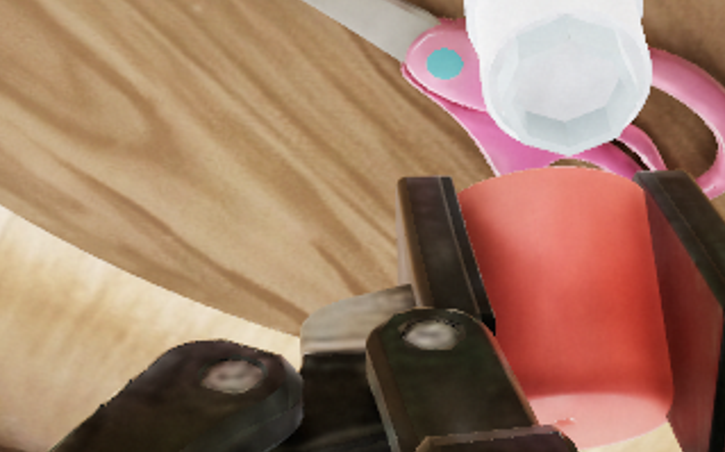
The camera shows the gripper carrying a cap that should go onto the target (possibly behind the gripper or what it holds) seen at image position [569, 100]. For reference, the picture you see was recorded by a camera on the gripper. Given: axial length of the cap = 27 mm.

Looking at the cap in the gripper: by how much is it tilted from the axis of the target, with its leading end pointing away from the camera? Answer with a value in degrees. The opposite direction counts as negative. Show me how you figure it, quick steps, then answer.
Leading end at (539, 216)
20 mm back along its center line: (558, 370)
If it were straight, that would be at (554, 326)
The difference has a component of 56.7 px farther from the camera
At about 6.38 px/mm, that's 56.7 / 6.38 = 8.9 mm
Its back end leans asin(8.9 / 20) = 26° that way, so its leading end points closer to the camera
Answer: -26
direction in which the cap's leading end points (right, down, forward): [-0.04, -0.89, 0.45]
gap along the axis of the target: 25.1 mm
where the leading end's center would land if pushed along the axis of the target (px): (524, 103)
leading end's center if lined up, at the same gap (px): (589, 212)
